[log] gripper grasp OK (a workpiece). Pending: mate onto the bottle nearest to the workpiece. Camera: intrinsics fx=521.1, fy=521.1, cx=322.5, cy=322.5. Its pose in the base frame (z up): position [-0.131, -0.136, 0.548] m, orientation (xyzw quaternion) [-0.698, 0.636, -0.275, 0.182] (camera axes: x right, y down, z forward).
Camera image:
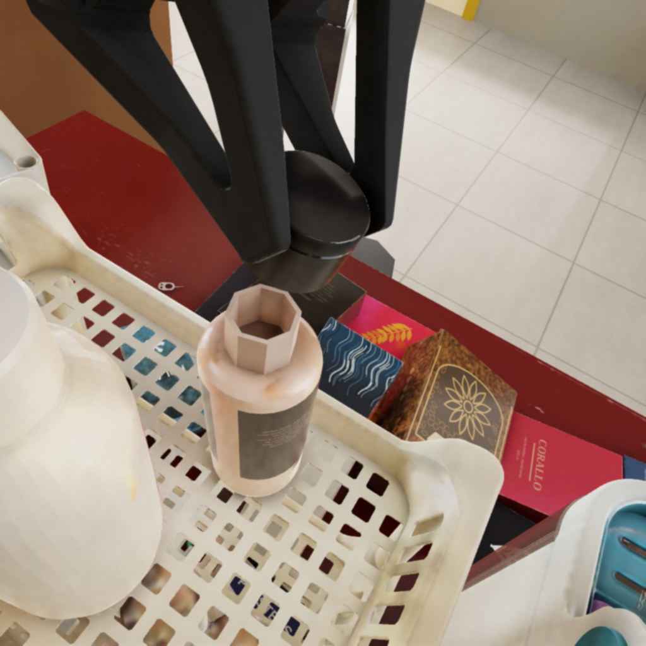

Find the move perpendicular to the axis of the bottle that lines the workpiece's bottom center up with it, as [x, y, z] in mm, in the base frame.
[1.8, 4.0, 0.0]

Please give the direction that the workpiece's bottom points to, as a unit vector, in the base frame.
[0.07, 0.28, -0.96]

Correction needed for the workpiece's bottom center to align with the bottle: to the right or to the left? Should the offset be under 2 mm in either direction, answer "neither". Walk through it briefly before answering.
Bottom at [287, 246], bottle at [263, 312]
Gap along the axis ≈ 28.7 mm
Pushed straight on, it lands at [277, 319]
Its miss has a component of 14.0 px to the right
Scale that way ≈ 3.55 px/mm
Offset = 14.0 / 3.55 = 3.9 mm
=> Left

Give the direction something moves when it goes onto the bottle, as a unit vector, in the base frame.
[0.00, 0.00, -1.00]

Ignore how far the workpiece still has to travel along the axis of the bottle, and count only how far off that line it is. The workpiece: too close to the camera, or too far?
Too close

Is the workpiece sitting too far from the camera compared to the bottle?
No

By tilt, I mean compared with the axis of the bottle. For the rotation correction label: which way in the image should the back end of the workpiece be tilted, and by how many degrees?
Left, 16°

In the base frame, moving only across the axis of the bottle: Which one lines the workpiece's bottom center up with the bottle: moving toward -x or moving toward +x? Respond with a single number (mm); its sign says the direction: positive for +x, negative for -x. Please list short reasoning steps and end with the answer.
Move to the right ≈ -4.0 mm, along [0.01, -1.00, 0.00]
Move further from the camera ≈ 1.8 mm, along [1.00, 0.01, 0.00]
x: -4.0 × 0.01 + 1.8 × 1.0 = 1.8 mm
=> 1.8

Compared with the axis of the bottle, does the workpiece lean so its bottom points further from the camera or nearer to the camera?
Further

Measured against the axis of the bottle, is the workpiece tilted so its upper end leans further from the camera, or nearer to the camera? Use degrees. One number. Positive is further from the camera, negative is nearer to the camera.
-4
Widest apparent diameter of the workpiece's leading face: 111 px
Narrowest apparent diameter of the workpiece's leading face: 79 px
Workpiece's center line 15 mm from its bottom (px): [312, 205]
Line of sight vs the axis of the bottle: 38°
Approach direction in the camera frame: [-0.15, 0.60, 0.78]
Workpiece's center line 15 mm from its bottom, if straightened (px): [293, 197]
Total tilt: 17°
